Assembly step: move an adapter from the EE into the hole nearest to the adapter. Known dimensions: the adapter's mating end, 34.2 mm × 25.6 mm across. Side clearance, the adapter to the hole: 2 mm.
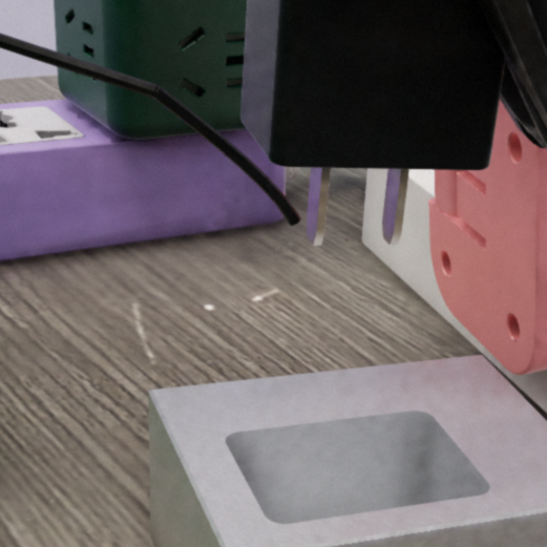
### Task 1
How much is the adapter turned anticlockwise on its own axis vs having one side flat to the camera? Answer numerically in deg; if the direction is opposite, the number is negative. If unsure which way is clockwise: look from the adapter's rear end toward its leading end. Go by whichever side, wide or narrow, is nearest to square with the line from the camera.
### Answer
+18

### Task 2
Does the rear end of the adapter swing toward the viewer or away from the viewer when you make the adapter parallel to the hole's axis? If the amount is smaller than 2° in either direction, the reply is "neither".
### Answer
neither

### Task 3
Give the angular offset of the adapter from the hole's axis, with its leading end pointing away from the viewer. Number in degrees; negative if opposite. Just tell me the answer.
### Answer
-1

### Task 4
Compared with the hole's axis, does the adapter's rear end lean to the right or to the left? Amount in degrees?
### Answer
2° right

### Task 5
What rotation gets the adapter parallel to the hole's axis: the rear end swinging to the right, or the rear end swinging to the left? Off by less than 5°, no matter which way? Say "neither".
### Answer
neither

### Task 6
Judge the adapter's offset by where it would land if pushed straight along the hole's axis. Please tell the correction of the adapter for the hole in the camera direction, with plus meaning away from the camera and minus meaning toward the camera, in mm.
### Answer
-9.3 mm

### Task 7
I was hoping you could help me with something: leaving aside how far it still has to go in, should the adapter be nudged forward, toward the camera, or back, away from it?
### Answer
forward

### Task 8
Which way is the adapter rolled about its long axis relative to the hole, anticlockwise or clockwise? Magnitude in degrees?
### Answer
4° clockwise

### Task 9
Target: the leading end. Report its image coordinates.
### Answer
(352, 242)

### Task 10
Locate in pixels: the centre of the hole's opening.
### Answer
(355, 462)

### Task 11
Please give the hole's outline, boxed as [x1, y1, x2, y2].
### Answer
[221, 409, 496, 526]

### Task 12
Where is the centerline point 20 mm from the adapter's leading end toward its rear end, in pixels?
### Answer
(365, 119)

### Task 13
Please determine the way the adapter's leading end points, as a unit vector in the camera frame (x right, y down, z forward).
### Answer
[-0.11, 0.89, 0.44]

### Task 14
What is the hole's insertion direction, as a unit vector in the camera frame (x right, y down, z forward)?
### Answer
[-0.08, 0.88, 0.46]

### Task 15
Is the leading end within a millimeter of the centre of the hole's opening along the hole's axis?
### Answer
no

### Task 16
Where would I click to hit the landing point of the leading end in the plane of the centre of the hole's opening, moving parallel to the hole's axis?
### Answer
(340, 434)

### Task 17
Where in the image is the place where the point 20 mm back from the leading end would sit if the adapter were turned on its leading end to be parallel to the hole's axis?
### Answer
(359, 119)

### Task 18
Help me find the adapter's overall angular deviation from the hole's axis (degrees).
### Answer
2
